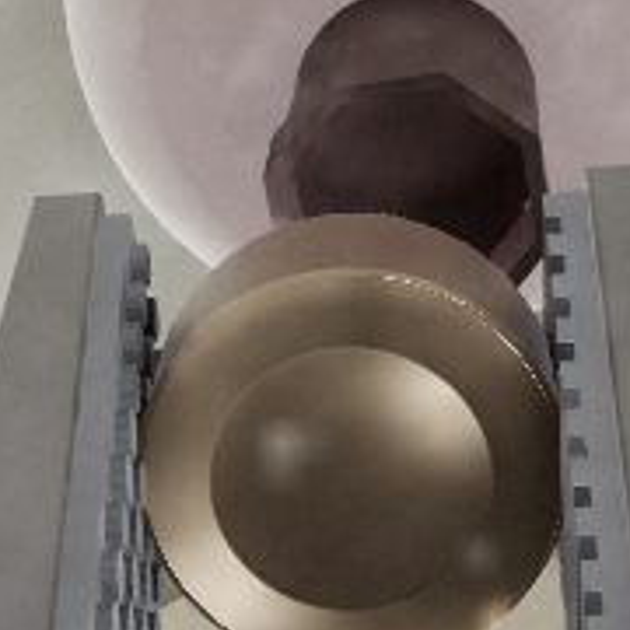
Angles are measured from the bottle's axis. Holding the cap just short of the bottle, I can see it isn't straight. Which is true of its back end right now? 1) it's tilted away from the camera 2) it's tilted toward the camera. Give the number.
2

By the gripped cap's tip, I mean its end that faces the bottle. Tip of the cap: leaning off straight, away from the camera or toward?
Away

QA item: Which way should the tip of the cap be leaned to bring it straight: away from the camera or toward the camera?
The tip should be leaned 6° toward the camera.

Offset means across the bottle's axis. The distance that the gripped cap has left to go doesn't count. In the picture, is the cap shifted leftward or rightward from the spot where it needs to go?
It's shifted leftward.

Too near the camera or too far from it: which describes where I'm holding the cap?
Too far from it.

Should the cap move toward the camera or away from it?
toward
